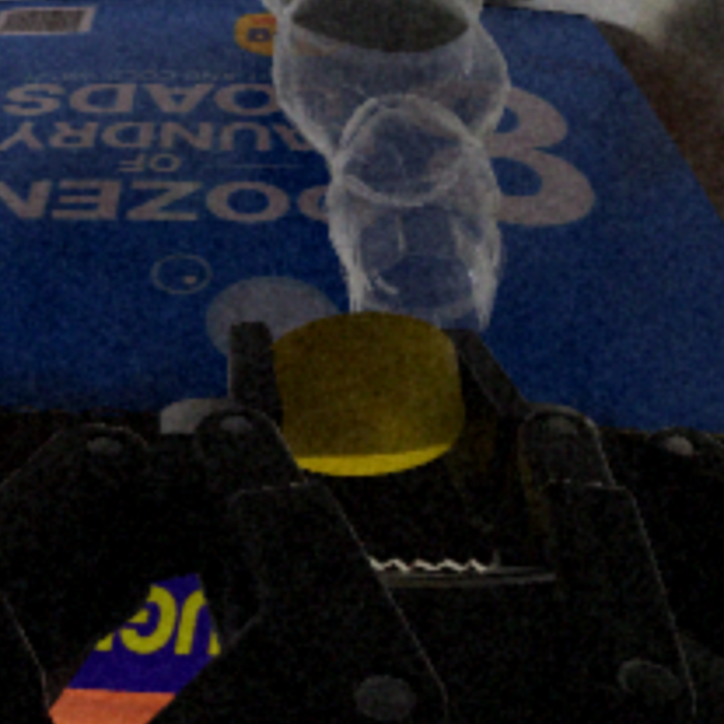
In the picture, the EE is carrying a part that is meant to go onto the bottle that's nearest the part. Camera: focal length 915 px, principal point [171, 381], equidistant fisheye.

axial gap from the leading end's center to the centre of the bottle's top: 1.9 cm
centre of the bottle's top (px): [424, 306]
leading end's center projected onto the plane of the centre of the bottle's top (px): [353, 290]
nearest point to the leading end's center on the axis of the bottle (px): [435, 377]
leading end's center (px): [359, 362]

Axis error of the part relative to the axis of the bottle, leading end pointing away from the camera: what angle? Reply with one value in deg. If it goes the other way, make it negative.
-14

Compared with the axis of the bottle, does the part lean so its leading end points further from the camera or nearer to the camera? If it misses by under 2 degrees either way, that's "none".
nearer
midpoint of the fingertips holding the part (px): [349, 366]

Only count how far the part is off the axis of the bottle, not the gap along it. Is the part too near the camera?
Yes

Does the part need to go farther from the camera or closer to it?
Farther from the camera, by 7 mm.
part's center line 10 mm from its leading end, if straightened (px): [362, 404]
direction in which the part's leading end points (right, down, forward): [0.01, -0.87, 0.49]
